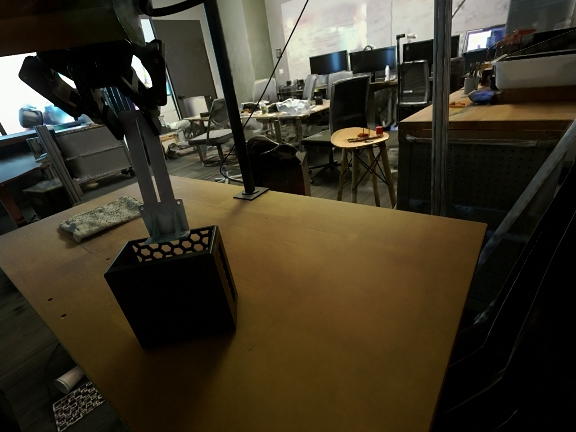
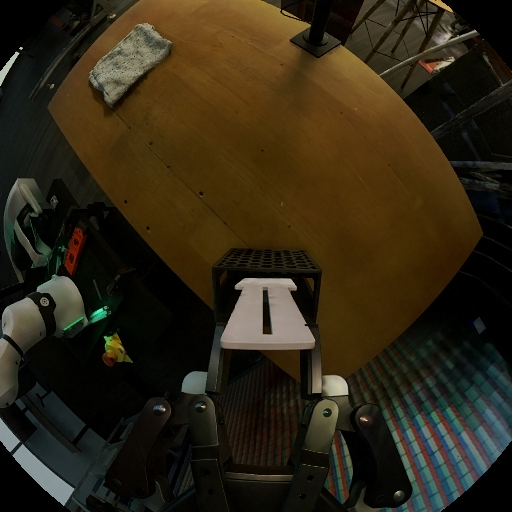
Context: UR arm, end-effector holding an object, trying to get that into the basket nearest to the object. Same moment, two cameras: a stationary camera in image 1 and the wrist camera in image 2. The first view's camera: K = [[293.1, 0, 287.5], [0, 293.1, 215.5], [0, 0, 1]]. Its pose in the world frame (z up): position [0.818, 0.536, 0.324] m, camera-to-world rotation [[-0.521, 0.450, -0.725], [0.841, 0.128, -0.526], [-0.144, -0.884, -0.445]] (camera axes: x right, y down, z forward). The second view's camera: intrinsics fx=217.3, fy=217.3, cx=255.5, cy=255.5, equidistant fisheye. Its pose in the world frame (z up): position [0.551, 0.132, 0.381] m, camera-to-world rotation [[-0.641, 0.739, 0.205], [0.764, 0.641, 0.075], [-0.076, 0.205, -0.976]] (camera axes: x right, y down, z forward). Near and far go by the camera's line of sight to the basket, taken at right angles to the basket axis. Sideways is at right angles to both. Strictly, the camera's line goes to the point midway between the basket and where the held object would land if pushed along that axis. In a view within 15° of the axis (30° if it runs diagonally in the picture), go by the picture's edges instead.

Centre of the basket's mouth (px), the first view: [166, 245]
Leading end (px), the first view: [168, 238]
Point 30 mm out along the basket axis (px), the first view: [158, 226]
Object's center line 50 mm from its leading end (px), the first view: [159, 203]
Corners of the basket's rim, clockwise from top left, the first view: [128, 242], [213, 225], [209, 249], [110, 268]
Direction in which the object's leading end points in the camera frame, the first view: [0.12, 0.95, 0.29]
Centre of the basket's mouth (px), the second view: [265, 296]
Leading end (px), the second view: [267, 290]
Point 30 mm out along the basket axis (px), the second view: [264, 307]
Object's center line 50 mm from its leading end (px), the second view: [268, 300]
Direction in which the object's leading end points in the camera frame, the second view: [0.03, -0.04, 1.00]
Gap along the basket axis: 4 mm
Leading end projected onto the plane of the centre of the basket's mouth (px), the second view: [267, 288]
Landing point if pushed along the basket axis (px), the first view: [169, 241]

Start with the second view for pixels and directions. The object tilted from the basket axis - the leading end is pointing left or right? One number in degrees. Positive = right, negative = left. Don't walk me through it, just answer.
-2.1

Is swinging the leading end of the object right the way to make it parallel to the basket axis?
Yes

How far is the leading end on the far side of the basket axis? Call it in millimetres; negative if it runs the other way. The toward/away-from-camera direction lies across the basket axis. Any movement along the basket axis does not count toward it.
-11

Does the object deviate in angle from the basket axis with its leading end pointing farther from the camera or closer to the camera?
Farther

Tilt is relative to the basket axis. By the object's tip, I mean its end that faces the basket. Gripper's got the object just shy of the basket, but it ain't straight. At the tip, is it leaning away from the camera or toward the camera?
Away

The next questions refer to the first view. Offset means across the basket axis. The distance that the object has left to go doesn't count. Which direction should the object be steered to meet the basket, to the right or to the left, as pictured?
It should be steered to the left.

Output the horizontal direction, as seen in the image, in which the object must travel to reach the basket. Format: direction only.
left
